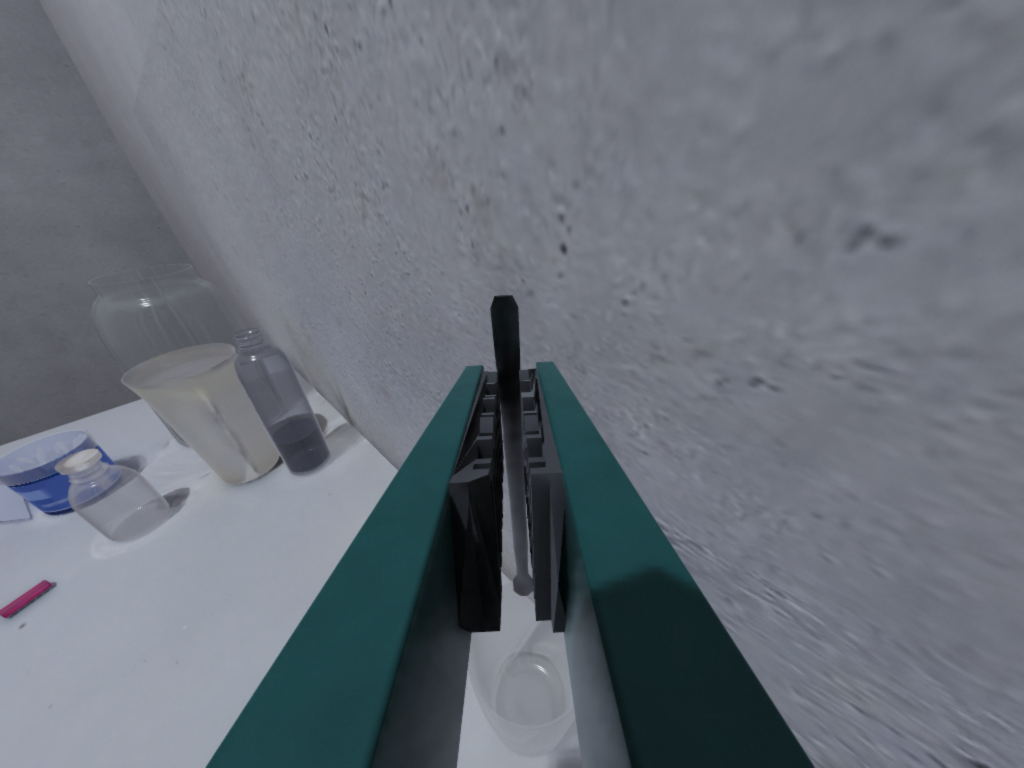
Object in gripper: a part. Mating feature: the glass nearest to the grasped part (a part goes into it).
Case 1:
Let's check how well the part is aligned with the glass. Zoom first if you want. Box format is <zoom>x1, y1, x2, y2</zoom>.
<zoom>350, 428, 690, 768</zoom>
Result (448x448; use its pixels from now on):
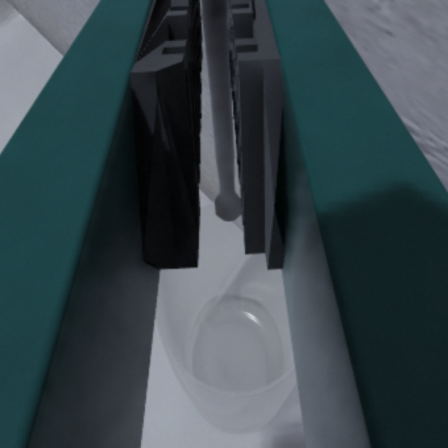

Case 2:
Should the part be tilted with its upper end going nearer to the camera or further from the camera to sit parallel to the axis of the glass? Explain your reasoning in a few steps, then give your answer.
Bottom at (229, 220)
50 mm back along its center line: (223, 133)
If it were straight, that would be at (224, 127)
The difference has a component of 5.3 px nearer to the camera
At about 3.37 px/mm, that's 5.3 / 3.37 = 1.6 mm
Its upper end leans asin(1.6 / 50) = 2° that way, so its bottom points further from the camera
=> further

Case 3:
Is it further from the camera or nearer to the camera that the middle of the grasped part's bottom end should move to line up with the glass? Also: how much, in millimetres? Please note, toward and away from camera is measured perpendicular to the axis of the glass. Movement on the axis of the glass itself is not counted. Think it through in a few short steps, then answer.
Bottom at (229, 220), glass at (234, 282)
Gap along the axis ≈ 64.4 mm
Pushed straight in, it lands at (233, 298)
Its miss has a component of 16.1 px nearer to the camera
Scale that way ≈ 2.91 px/mm
Offset = 16.1 / 2.91 = 5.5 mm
=> further, 5.5 mm

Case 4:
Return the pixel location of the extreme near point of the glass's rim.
(241, 392)

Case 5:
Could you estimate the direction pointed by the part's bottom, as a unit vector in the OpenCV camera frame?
[0.05, 0.82, 0.57]

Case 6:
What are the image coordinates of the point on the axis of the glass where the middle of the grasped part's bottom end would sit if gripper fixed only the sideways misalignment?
(230, 202)
